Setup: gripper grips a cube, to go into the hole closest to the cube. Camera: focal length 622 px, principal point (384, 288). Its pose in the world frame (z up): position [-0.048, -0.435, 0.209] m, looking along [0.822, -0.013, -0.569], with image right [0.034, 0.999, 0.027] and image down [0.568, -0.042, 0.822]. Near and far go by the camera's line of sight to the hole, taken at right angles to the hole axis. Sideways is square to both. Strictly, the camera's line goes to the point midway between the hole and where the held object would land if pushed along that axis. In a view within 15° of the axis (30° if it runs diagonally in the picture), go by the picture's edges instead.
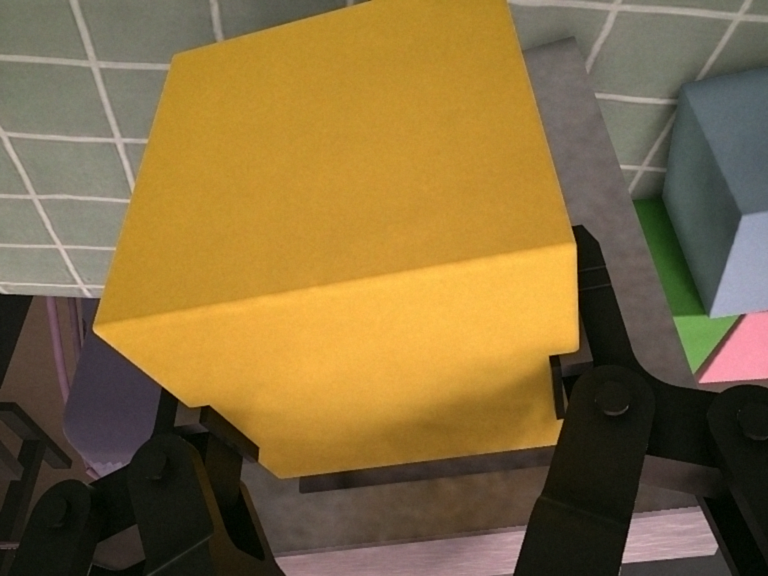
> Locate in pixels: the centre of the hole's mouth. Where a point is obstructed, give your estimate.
(421, 353)

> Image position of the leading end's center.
(412, 332)

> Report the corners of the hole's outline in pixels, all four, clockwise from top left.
(308, 278), (525, 230), (574, 461), (298, 498)

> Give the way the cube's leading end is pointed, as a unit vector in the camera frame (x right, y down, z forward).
[0.26, 0.56, 0.79]

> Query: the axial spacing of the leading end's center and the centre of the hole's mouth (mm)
19.0 mm

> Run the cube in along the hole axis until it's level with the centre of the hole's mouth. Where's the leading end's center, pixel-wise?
(431, 364)

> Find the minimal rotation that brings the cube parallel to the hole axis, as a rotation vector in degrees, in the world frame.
[0, 1, 3]

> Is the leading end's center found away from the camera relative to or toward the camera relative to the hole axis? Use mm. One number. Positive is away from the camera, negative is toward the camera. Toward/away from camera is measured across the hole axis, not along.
-4.5

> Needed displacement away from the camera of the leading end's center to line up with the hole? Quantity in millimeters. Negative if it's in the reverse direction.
4.5

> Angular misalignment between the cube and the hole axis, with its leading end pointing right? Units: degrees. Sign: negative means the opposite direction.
-3

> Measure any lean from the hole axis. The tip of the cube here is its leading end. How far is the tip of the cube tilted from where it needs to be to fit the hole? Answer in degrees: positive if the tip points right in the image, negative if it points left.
-3°

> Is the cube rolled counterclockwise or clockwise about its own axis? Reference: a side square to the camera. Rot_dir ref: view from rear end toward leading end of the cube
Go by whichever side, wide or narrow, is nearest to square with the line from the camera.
clockwise

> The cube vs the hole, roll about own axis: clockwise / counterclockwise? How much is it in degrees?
counterclockwise, 1°

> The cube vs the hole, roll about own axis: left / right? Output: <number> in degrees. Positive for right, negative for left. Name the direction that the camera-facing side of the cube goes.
1

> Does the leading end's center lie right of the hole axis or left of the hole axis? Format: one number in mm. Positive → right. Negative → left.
1.0

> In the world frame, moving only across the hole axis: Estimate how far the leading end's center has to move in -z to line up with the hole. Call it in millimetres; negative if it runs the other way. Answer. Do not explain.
3.8
